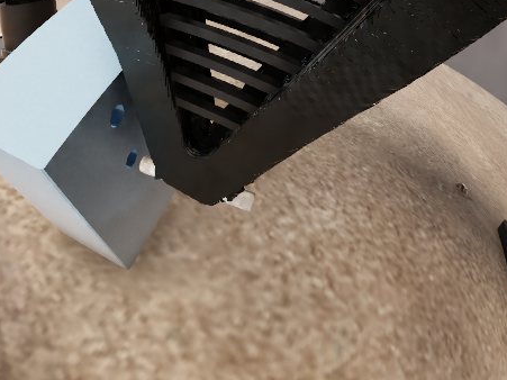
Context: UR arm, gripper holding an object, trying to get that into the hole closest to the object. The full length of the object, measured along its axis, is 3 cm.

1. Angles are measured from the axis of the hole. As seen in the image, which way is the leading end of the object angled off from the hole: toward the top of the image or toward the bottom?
bottom

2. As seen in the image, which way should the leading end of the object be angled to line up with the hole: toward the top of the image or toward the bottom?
top

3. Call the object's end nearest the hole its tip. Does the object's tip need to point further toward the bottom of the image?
No
